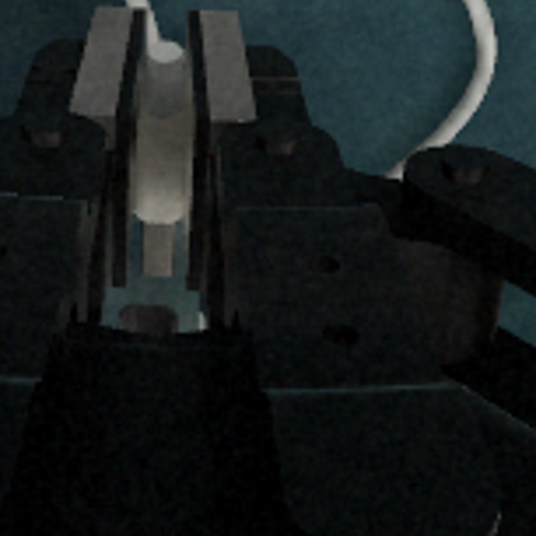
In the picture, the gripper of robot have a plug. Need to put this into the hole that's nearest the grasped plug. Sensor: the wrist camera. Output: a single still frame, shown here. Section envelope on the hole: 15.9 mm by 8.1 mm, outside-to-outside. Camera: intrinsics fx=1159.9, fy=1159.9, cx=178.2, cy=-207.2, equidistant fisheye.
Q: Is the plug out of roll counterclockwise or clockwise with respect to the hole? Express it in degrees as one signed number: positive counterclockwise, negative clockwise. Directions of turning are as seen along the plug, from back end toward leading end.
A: -1
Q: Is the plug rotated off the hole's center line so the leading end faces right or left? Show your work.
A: Leading end at (158, 242)
30 mm back along its center line: (163, 91)
If it were straight, that would be at (180, 91)
The difference has a component of 17.0 px left
At about 8.05 px/mm, that's 17.0 / 8.05 = 2.1 mm
Its back end leans asin(2.1 / 30) = 4° that way, so its leading end points right
Answer: Right
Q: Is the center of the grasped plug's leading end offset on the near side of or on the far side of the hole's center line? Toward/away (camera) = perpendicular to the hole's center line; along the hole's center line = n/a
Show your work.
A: Leading end at (158, 242), hole at (147, 351)
Gap along the axis ≈ 13.9 mm
Pushed straight in, it lands at (149, 300)
Its miss has a component of 50.9 px to the far side
Scale that way ≈ 5.36 px/mm
Offset = 50.9 / 5.36 = 9.5 mm
Answer: Far side
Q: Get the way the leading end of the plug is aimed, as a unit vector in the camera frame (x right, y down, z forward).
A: [-0.03, 0.88, 0.48]
